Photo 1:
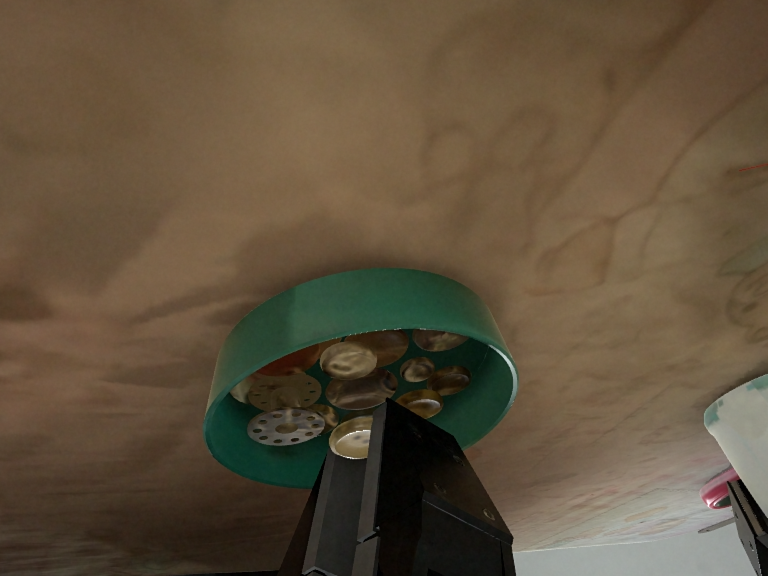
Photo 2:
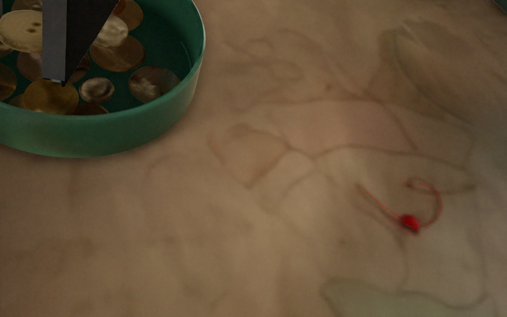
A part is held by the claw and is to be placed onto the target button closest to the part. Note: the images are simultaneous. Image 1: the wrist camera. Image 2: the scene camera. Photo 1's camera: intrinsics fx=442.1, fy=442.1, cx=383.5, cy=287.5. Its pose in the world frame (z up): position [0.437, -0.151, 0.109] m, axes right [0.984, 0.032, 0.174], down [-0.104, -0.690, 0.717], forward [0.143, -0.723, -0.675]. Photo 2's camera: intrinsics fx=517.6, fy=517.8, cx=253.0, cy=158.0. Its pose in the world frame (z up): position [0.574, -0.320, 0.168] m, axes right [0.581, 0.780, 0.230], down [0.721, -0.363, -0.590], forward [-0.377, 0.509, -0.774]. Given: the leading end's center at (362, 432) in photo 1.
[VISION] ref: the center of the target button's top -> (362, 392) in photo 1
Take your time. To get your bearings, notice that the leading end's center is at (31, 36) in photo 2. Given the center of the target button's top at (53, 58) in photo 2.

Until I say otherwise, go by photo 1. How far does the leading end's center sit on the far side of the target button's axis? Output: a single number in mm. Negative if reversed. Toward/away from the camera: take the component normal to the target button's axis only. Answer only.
5.5
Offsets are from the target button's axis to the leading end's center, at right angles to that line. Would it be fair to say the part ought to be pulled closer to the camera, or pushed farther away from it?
pulled
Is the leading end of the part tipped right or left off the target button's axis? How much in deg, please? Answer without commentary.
4° right
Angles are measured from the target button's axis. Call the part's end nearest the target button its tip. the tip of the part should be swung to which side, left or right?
left
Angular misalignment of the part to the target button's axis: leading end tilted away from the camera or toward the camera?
away
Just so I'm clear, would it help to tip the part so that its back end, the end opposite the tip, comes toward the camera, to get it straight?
No
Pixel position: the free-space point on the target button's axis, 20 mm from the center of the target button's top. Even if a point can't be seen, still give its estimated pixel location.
(372, 455)
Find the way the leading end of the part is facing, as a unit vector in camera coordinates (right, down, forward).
[-0.09, -0.68, 0.73]
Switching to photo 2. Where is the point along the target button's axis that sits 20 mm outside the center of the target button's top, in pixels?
(49, 9)
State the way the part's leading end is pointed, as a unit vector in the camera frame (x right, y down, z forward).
[-0.23, 0.67, 0.71]
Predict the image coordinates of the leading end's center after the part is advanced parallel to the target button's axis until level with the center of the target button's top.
(34, 60)
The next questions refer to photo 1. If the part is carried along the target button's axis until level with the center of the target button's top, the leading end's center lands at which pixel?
(357, 402)
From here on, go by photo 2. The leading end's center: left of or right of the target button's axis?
left
